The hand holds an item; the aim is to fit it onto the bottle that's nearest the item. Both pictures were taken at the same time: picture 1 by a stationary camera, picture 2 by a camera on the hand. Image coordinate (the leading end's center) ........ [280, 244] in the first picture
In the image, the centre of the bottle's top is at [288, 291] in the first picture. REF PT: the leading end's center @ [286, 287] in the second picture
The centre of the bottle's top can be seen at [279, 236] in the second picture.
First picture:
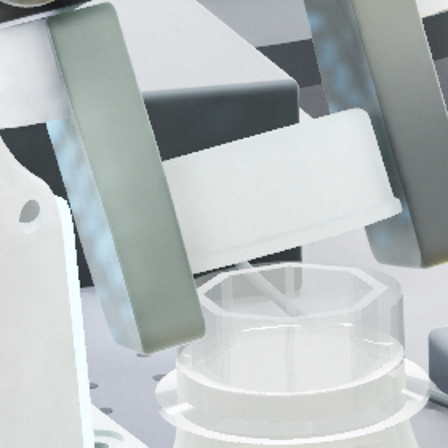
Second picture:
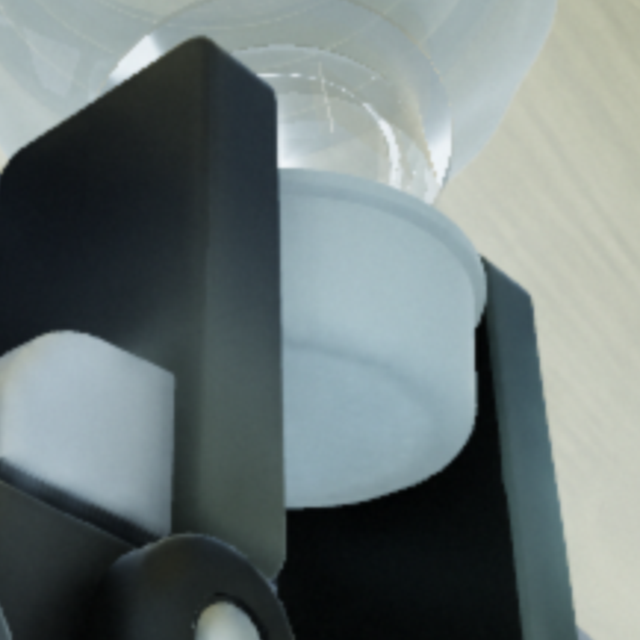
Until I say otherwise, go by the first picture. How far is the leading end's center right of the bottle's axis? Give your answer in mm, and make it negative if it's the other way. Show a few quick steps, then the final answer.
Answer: Leading end at [280, 244], bottle at [288, 291]
Gap along the axis ≈ 5.3 mm
Pushed straight on, it lands at [281, 290]
Its miss has a component of 7.0 px left
Scale that way ≈ 9.07 px/mm
Offset = 7.0 / 9.07 = 0.8 mm
Answer: -0.8
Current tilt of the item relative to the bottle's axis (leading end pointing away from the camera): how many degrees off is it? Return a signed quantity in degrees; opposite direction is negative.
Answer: -13
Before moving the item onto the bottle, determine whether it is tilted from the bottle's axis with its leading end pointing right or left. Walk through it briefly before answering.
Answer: Leading end at [280, 244]
10 mm back along its center line: [255, 156]
If it were straight, that would be at [276, 156]
The difference has a component of 21.3 px left
At about 9.16 px/mm, that's 21.3 / 9.16 = 2.3 mm
Its back end leans asin(2.3 / 10) = 13° that way, so its leading end points right
Answer: right
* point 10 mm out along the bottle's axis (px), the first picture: [285, 203]
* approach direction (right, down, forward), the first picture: [0.03, 0.97, 0.25]
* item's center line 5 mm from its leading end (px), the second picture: [284, 343]
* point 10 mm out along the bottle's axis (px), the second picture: [291, 318]
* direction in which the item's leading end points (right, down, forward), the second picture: [0.08, -0.82, 0.56]
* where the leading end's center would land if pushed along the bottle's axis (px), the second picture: [280, 245]
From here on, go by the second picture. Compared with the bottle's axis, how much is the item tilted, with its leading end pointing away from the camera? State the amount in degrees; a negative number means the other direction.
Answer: -17
